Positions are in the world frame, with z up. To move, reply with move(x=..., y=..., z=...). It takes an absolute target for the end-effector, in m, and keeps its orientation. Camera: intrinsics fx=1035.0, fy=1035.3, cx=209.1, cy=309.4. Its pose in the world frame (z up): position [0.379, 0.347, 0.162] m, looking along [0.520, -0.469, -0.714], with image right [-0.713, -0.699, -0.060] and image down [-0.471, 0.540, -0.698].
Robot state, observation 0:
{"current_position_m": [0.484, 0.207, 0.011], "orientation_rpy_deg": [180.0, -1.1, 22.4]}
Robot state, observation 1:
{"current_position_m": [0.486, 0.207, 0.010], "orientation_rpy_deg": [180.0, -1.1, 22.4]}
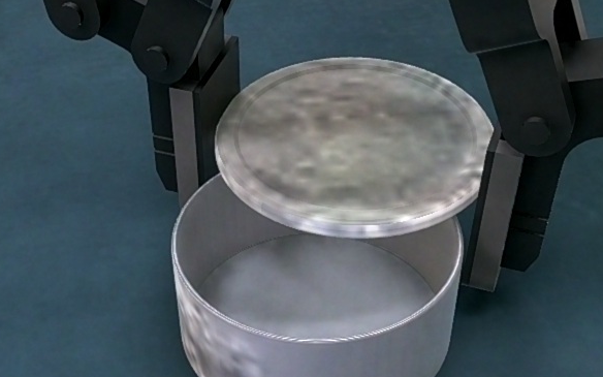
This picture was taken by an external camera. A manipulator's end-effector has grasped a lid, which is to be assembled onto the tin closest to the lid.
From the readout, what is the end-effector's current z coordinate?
0.010 m
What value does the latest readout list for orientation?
[180.0, -1.1, 22.4]
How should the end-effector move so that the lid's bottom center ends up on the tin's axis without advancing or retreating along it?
move(x=0.476, y=0.231, z=0.010)
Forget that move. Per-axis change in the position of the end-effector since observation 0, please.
[0.002, 0.000, -0.001]
